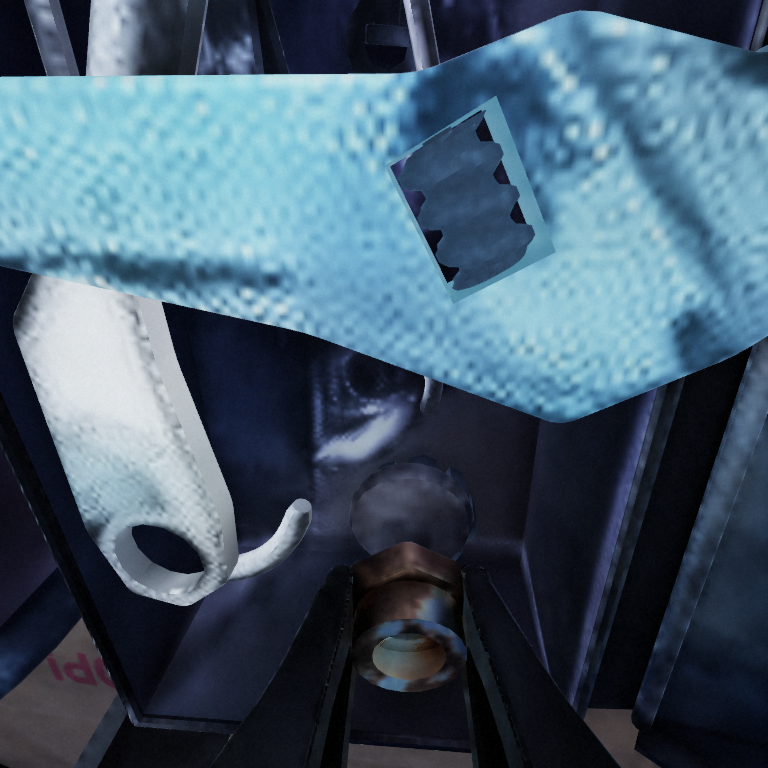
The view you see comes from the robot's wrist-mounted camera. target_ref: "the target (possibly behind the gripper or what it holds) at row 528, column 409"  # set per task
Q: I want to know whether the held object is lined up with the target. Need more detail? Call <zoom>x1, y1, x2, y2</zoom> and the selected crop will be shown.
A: <zoom>280, 390, 580, 690</zoom>
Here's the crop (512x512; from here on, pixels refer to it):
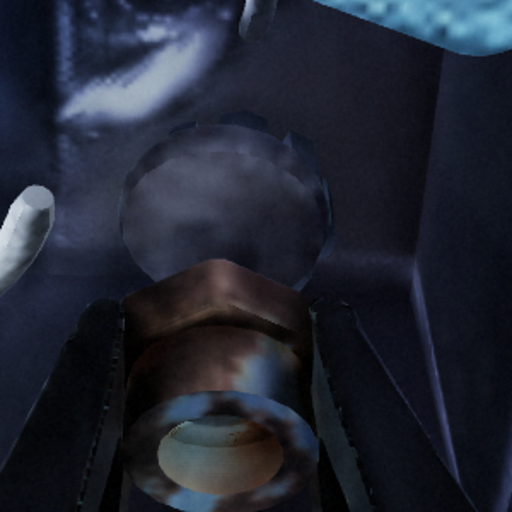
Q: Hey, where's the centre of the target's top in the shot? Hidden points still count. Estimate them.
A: [220, 236]
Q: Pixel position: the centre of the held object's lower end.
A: [216, 333]
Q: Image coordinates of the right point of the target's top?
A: [325, 245]
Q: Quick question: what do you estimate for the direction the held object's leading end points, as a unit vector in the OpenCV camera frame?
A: [0.02, -0.43, 0.90]
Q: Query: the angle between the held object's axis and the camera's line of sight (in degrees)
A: 50
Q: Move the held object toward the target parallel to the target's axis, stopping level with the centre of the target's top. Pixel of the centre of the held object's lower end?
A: [221, 246]
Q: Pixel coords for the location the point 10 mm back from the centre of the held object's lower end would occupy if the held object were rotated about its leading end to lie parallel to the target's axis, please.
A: [212, 405]
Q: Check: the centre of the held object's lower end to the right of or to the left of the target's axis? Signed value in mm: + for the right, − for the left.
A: 0.2
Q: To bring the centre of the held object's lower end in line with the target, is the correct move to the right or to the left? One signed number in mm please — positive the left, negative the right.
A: 0.2
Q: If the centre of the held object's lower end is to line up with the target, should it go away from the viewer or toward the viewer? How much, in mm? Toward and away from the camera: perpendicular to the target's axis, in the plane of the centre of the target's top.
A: 2.0 mm toward
